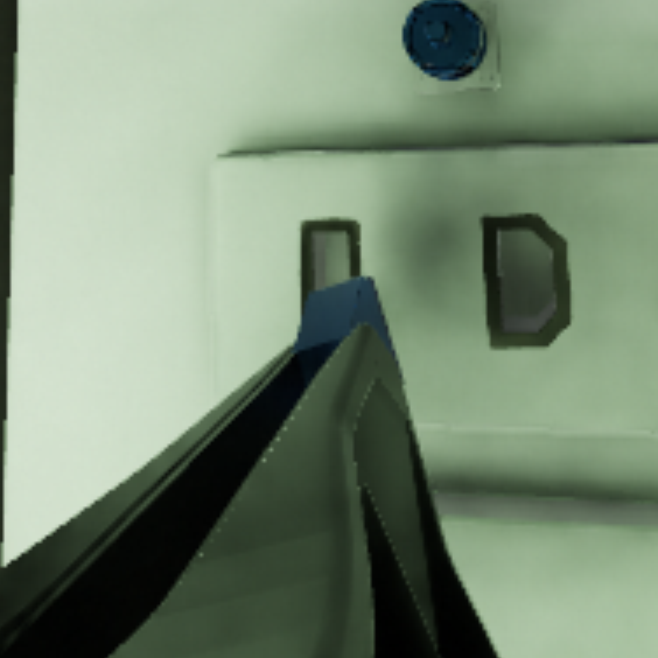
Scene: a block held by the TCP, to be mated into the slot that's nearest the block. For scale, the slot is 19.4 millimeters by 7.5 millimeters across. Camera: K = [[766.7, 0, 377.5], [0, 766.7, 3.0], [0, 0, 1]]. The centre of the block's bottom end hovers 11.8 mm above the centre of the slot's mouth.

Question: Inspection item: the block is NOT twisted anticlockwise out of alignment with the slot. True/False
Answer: False
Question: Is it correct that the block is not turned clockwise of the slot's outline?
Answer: Yes
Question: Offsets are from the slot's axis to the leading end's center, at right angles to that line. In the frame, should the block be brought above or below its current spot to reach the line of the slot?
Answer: Above
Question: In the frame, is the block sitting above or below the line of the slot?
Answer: Below
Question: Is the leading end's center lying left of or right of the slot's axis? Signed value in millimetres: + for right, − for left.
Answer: 10.2
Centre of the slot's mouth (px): [331, 284]
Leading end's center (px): [371, 334]
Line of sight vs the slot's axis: 19 degrees
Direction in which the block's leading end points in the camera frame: [0.22, 0.17, 0.96]
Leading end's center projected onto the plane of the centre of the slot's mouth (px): [383, 316]
